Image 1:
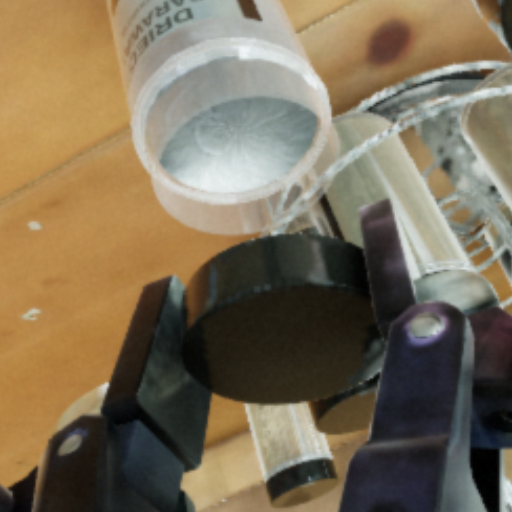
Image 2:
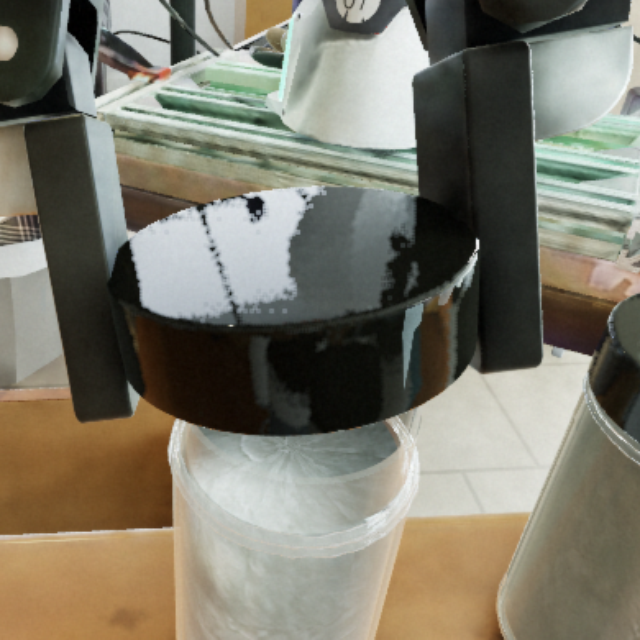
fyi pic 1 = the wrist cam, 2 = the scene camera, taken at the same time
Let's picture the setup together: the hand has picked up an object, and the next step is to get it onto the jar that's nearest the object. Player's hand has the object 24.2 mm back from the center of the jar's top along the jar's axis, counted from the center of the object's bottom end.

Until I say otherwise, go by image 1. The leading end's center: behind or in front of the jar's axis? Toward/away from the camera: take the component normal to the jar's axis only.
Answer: Behind

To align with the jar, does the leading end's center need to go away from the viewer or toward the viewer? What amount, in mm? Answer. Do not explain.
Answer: Toward, 16.7 mm

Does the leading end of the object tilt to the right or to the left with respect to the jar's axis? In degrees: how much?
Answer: Right, 9°

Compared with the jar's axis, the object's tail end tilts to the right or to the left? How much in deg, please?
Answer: Left, 9°

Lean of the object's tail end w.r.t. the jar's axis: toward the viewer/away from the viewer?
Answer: Toward
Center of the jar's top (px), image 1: x=251, y=172
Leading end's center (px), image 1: x=289, y=304
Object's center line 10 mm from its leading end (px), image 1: x=293, y=343
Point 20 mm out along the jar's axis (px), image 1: x=275, y=242
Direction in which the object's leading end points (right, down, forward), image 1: [-0.18, -0.77, 0.61]
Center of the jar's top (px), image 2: x=297, y=392
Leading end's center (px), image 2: x=290, y=332
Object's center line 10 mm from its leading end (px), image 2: x=284, y=261
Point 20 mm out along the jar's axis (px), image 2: x=308, y=291
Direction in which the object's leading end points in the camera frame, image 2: [0.15, 0.89, 0.44]
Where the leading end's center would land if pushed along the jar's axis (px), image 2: x=278, y=463
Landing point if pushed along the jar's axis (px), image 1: x=261, y=222

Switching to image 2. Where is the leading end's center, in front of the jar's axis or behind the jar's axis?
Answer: In front

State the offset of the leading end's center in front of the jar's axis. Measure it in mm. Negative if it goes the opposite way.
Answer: 16.6
